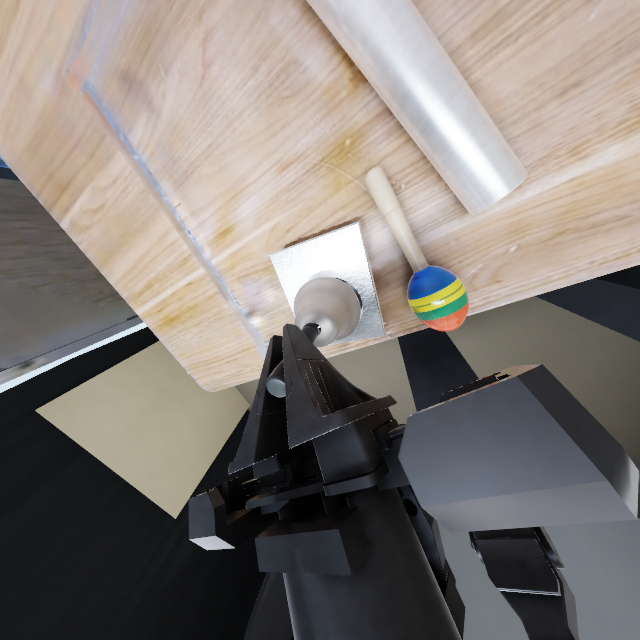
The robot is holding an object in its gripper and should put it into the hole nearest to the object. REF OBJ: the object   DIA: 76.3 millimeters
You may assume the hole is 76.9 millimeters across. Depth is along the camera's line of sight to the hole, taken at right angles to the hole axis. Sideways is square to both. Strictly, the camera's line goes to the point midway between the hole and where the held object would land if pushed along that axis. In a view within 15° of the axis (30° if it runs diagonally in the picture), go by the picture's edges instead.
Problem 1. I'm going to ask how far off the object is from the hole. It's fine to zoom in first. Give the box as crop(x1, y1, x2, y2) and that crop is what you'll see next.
crop(210, 210, 450, 450)
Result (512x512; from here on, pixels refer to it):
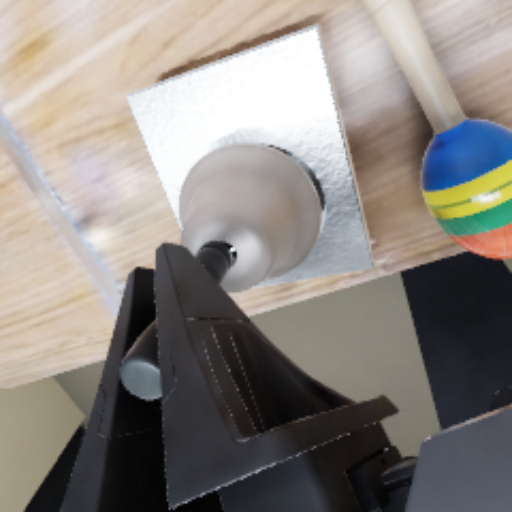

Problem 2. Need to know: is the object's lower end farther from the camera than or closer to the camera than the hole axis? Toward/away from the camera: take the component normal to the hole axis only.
Closer

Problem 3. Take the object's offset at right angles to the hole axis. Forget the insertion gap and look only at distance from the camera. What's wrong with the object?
Too close to the camera.

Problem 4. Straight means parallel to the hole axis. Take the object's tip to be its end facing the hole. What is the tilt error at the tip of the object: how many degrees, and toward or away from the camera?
3° away from the camera

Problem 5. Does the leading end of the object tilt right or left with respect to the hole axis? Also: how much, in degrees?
Right, 3°

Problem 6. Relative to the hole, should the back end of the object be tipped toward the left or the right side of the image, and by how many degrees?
Toward the right side, 3 degrees
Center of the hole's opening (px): (258, 209)
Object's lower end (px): (247, 215)
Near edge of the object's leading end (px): (278, 149)
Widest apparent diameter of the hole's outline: 132 px
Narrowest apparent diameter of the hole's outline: 121 px
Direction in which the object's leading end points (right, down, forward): [0.25, -0.37, 0.89]
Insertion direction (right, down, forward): [0.22, -0.43, 0.88]
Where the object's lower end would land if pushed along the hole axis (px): (255, 198)
